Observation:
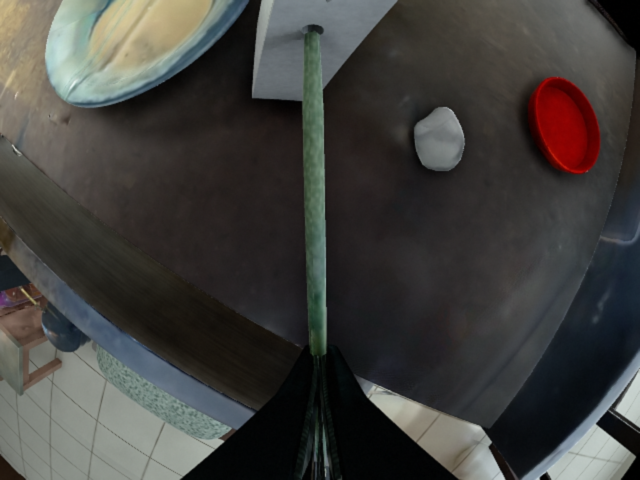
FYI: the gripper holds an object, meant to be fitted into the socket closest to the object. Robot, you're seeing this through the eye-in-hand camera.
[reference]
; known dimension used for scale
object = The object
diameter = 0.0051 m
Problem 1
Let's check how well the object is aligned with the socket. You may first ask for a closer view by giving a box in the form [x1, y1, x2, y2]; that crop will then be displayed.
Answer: [250, 0, 380, 130]
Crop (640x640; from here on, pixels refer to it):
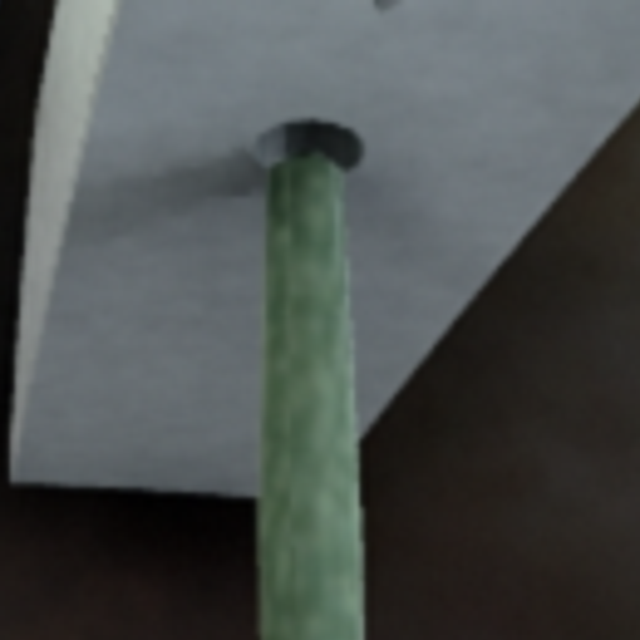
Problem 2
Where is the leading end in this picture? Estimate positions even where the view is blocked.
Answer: (303, 157)
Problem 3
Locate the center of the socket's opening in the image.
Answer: (308, 150)
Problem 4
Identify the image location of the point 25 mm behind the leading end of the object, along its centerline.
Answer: (311, 602)
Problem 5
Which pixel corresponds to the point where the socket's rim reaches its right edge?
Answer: (365, 150)
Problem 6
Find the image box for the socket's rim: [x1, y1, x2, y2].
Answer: [253, 120, 364, 178]
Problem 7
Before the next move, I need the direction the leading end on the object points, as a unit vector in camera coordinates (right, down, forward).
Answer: [-0.02, -0.97, -0.25]
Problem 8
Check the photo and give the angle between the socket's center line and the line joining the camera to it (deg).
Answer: 55.9 deg
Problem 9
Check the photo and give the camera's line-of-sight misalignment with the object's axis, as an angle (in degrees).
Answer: 65.6 deg
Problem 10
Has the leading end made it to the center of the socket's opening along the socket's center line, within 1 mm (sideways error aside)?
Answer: Yes
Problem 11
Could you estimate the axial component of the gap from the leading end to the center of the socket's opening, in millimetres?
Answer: 0.3 mm
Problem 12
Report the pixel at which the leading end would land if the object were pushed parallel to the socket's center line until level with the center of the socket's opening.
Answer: (304, 153)
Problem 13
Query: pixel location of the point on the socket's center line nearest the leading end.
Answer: (308, 154)
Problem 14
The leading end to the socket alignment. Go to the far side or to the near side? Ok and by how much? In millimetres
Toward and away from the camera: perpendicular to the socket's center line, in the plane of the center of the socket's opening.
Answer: Near side, 0.3 mm
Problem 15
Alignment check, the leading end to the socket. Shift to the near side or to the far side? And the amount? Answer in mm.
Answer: Near side, 0.3 mm
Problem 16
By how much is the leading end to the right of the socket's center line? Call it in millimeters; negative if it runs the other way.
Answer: -0.3
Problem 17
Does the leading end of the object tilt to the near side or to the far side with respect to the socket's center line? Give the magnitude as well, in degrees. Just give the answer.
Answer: Near side, 9.4 deg
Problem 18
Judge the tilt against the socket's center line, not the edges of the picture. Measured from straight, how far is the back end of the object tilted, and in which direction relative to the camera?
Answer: 9.4°, away from the camera
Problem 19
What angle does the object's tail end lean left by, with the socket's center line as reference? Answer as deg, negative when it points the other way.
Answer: -1.3
